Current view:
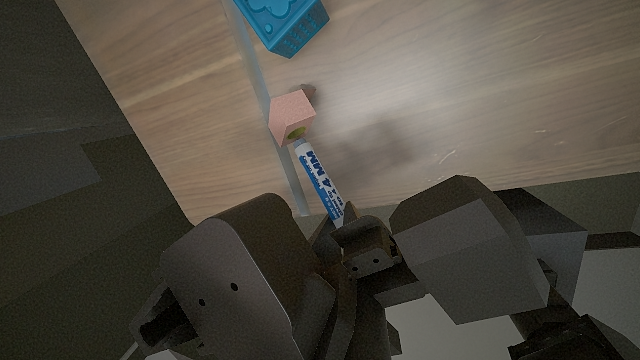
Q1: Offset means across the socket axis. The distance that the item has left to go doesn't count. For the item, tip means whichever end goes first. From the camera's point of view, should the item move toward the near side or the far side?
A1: Toward the near side.

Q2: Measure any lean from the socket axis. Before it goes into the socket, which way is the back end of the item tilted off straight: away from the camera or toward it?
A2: The back end is tilted 5° toward the camera.
